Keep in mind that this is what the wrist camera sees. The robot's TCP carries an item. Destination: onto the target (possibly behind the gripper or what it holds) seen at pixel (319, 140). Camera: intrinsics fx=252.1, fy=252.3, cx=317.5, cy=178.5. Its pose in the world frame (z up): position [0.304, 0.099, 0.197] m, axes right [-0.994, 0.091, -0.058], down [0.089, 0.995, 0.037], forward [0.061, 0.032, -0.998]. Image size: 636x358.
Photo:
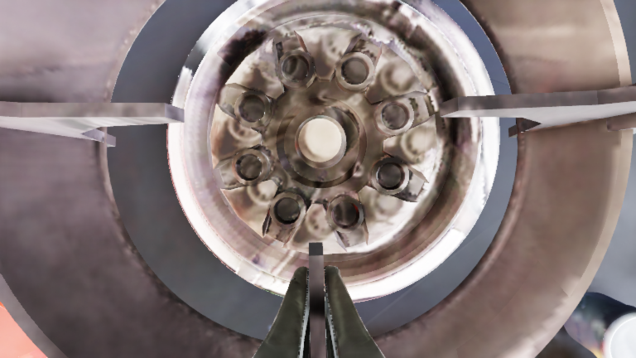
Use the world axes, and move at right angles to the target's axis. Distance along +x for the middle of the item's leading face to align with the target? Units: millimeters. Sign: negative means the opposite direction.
-2
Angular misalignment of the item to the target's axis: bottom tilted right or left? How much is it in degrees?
3.8° left
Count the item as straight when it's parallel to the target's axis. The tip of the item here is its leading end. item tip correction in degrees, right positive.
3.8
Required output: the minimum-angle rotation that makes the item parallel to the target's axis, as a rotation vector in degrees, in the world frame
[-5, 4, 0]
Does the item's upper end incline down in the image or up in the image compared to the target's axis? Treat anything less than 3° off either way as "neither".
Up
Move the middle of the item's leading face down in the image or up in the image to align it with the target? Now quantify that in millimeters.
1 mm up
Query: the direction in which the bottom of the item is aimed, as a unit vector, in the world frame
[0.07, 0.08, -0.99]
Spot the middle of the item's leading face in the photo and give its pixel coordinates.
(313, 138)
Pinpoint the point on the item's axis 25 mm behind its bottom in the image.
(313, 125)
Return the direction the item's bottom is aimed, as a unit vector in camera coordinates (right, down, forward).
[-0.01, 0.05, 1.00]
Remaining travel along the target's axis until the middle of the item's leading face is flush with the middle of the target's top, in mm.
Unclear when looking along the axis: roughly 11 to 28 mm. A side view would help.
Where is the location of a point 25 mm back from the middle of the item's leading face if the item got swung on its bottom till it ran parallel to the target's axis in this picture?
(309, 130)
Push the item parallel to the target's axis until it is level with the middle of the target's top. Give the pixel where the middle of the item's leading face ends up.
(316, 142)
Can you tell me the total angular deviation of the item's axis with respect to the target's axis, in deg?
6.4
